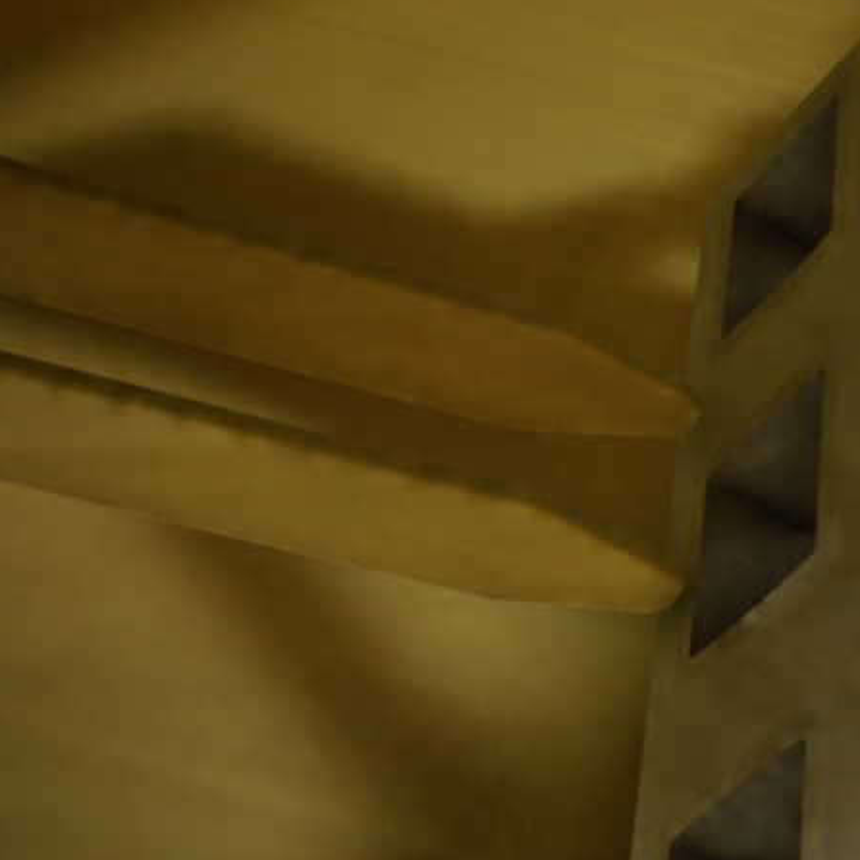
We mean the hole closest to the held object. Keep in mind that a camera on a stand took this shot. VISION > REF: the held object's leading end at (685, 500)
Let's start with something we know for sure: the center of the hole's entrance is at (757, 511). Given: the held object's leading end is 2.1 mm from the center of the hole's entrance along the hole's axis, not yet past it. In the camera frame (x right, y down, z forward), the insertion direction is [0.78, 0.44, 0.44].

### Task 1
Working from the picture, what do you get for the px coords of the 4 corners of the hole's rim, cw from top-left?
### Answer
(707, 473), (825, 362), (815, 555), (687, 664)

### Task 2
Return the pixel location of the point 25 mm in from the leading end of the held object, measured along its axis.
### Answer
(451, 438)

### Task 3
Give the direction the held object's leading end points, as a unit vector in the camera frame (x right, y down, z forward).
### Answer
[0.91, 0.24, 0.33]

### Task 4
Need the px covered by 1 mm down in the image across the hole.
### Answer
10.1

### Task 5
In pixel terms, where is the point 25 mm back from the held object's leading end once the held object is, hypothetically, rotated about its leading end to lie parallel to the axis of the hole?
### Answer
(478, 387)

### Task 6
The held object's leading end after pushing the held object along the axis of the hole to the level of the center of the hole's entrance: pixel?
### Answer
(702, 509)

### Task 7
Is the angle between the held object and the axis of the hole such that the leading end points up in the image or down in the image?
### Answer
up

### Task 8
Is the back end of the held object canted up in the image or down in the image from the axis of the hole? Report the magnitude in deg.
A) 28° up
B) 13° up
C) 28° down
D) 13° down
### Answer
D

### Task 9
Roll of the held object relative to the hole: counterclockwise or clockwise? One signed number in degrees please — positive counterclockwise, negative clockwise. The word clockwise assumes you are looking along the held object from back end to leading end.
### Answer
-9

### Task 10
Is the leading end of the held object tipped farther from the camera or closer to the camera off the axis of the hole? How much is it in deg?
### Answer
7° closer

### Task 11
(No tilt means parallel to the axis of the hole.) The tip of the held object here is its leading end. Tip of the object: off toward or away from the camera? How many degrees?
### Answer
Toward, 7°

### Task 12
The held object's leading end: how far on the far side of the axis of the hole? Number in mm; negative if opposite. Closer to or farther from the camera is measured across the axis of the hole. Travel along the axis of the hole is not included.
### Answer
12.9

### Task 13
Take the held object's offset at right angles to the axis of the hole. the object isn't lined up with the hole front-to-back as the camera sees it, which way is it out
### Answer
back, away from the camera

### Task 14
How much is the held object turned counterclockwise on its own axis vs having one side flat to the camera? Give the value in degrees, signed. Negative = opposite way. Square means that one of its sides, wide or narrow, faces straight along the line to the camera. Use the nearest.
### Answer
35

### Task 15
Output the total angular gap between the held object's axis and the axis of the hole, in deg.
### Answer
15
